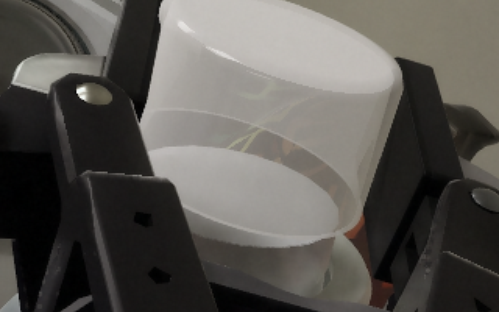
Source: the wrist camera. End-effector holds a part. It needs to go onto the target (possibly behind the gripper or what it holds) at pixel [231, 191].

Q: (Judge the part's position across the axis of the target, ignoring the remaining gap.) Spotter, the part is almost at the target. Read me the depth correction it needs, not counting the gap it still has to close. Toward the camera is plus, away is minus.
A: -4 mm
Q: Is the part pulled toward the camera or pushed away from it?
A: pulled
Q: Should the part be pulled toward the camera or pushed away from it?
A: pushed
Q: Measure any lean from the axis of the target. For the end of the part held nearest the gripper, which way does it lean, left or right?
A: right
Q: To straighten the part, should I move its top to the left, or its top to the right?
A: Top to the left
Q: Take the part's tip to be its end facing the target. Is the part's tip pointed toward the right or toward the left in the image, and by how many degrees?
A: Toward the left, 6°
